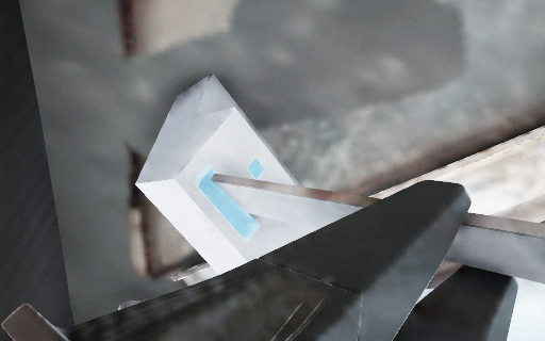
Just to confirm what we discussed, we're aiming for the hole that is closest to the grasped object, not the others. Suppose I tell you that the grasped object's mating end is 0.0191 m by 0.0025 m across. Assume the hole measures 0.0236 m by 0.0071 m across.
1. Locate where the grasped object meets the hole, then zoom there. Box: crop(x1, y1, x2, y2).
crop(140, 50, 410, 320)
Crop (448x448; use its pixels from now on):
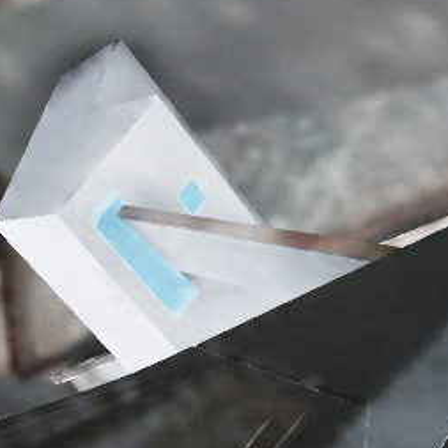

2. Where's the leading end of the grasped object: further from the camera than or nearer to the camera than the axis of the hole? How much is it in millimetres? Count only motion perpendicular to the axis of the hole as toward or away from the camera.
further, 0.4 mm

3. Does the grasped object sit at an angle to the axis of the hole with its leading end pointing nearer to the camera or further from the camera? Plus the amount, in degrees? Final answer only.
further, 3°

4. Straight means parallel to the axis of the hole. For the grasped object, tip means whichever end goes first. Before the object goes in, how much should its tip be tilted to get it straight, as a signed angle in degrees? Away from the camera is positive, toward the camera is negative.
-3°

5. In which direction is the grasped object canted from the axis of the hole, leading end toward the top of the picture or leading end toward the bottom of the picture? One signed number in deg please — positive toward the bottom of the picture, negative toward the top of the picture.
-9

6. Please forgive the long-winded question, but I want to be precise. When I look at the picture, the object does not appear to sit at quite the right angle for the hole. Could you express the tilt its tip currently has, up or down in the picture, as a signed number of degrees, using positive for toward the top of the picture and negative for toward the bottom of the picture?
+9°

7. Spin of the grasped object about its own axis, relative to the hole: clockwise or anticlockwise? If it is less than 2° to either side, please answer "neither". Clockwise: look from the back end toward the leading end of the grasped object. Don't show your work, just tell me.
anticlockwise

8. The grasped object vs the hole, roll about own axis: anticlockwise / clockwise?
anticlockwise
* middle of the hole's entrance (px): [145, 257]
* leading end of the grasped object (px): [149, 238]
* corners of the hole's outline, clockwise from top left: [116, 197], [193, 287], [173, 315], [94, 224]
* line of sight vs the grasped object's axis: 33°
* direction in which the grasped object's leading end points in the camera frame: [-0.59, -0.08, 0.80]
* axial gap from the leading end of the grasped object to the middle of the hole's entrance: 1.1 mm
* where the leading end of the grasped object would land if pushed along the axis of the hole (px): [146, 239]
